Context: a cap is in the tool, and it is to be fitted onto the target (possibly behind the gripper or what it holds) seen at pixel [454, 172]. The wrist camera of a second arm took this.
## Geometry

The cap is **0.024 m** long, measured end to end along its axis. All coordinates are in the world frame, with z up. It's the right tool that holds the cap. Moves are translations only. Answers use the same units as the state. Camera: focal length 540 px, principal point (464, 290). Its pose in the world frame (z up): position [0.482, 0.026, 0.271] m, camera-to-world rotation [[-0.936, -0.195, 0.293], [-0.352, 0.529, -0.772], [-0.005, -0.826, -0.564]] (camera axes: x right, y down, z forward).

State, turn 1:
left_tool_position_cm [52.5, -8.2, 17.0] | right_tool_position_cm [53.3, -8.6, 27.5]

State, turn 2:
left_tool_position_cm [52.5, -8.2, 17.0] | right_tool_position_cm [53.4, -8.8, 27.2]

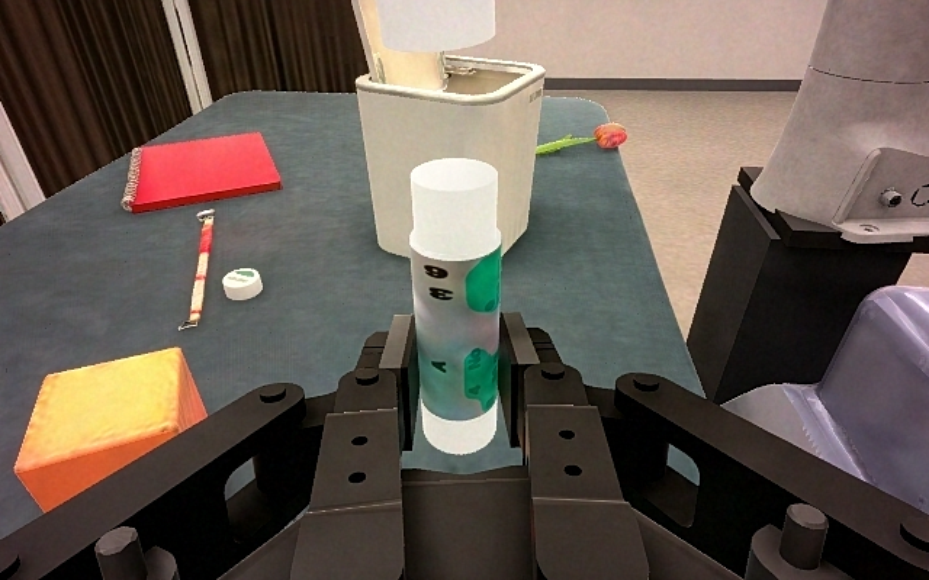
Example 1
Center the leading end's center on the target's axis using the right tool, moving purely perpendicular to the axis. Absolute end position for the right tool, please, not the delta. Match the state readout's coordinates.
[53.0, -8.6, 27.2]
